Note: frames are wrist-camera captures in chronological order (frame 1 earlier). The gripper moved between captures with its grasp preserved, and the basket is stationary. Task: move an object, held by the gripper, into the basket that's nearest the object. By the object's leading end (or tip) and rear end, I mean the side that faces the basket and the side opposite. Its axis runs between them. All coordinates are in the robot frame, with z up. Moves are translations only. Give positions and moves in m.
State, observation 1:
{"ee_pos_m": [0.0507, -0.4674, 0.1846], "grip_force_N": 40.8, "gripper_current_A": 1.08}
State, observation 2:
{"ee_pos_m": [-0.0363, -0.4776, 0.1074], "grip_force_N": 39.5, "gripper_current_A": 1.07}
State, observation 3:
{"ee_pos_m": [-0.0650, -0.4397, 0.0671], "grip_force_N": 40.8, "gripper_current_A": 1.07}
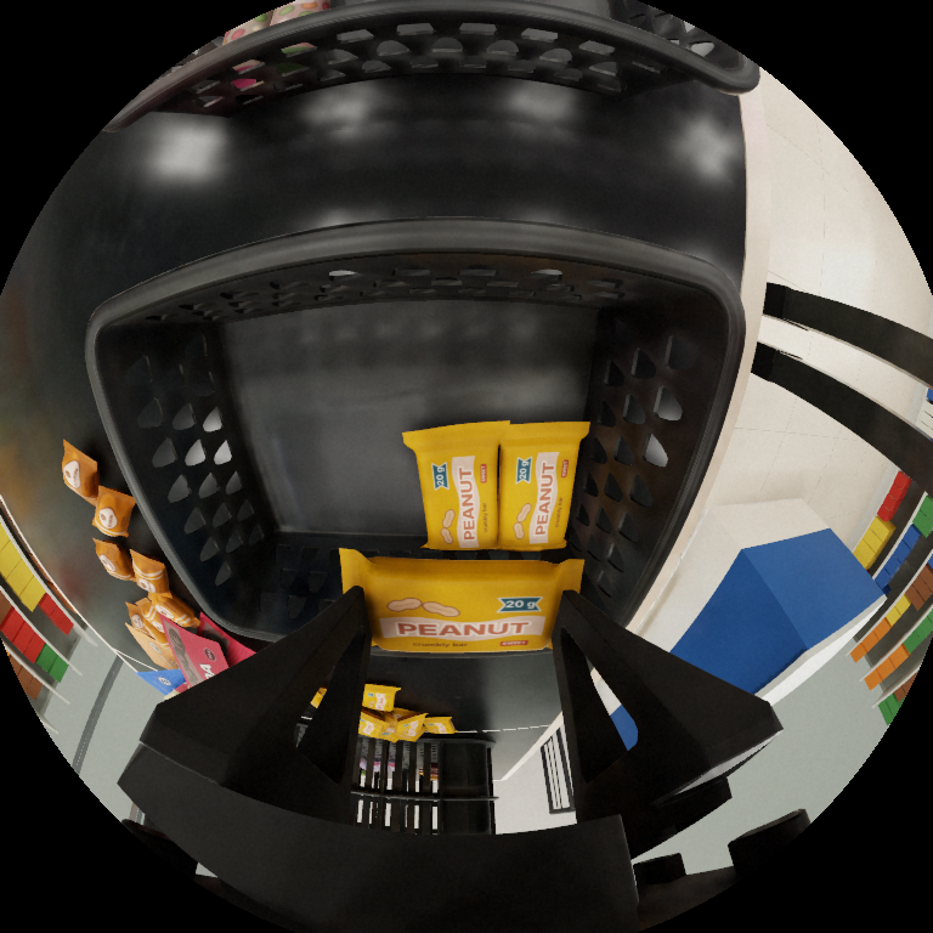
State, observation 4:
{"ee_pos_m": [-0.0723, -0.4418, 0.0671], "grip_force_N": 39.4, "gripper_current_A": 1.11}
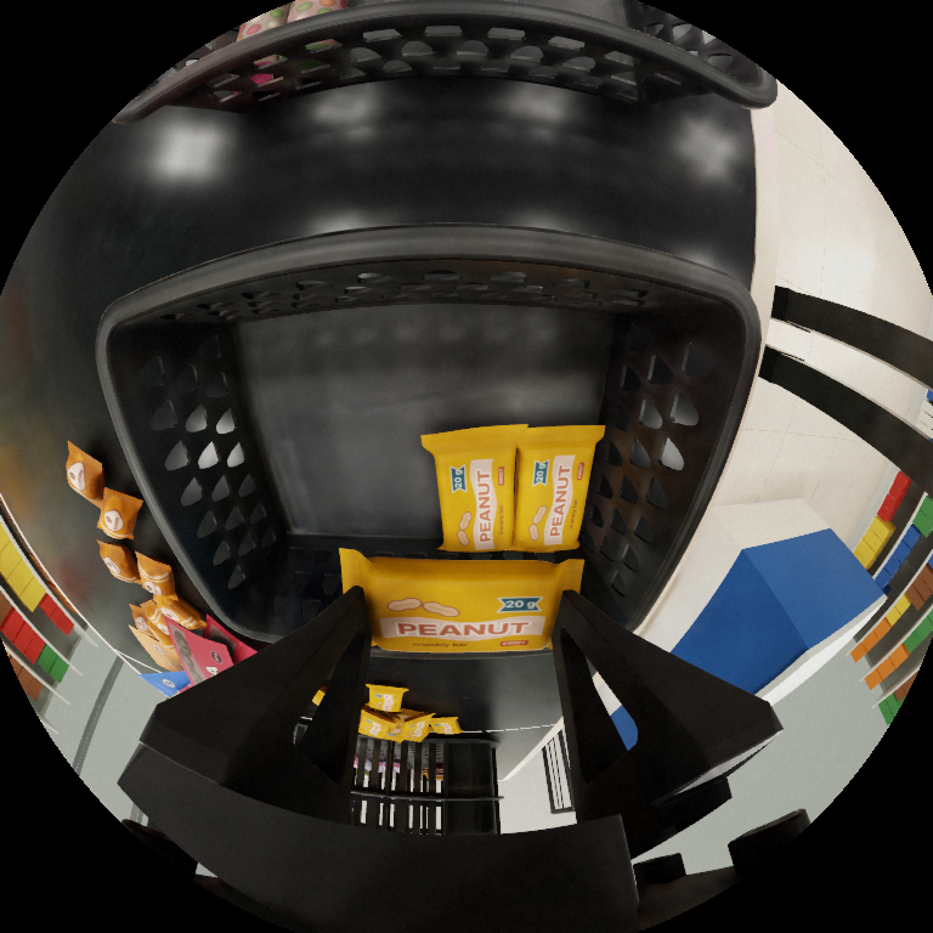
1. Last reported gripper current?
1.11 A
